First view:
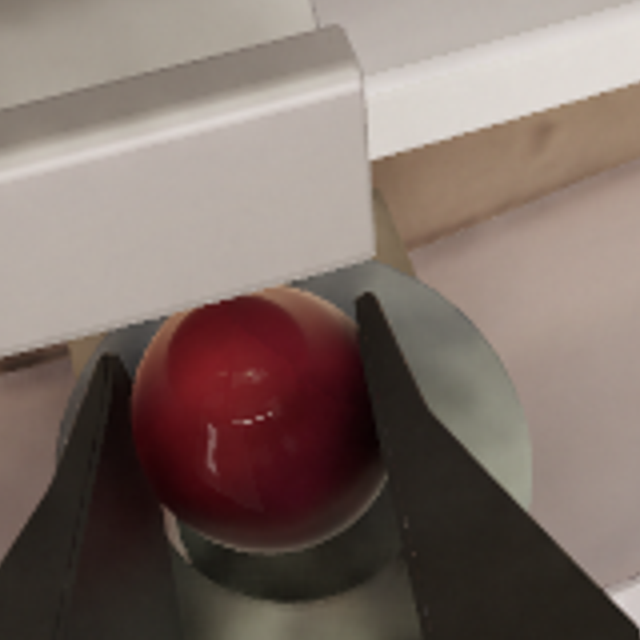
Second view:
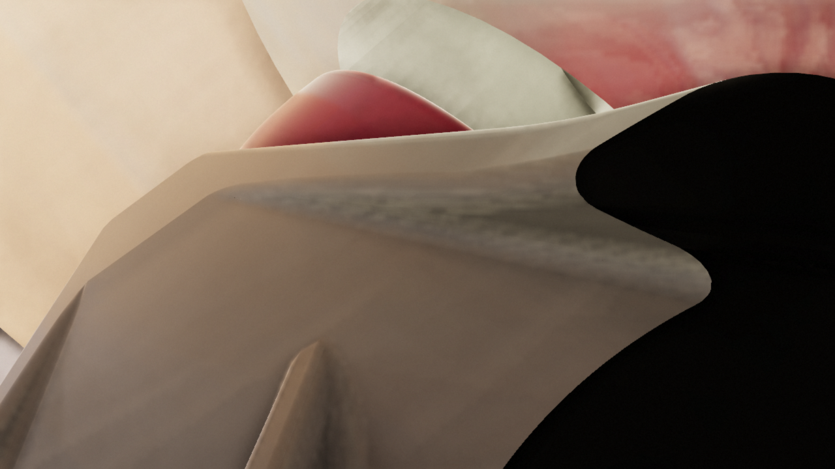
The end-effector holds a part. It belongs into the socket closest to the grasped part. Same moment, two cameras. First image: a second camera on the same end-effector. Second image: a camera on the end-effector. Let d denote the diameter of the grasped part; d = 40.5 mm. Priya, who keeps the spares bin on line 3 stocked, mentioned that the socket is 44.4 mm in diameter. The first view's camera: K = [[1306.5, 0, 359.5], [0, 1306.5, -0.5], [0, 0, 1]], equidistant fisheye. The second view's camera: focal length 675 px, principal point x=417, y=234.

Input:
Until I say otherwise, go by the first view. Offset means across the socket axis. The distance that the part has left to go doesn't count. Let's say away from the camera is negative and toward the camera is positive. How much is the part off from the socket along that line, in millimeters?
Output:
-6 mm

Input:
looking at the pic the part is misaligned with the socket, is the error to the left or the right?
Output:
to the left

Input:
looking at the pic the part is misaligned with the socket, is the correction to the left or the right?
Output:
to the right

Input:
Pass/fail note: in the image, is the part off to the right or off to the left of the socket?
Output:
Off to the left

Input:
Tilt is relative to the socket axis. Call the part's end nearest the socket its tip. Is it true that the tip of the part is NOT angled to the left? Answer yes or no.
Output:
yes

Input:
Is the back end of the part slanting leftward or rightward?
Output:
It slants leftward.

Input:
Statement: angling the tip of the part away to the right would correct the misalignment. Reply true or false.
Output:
false
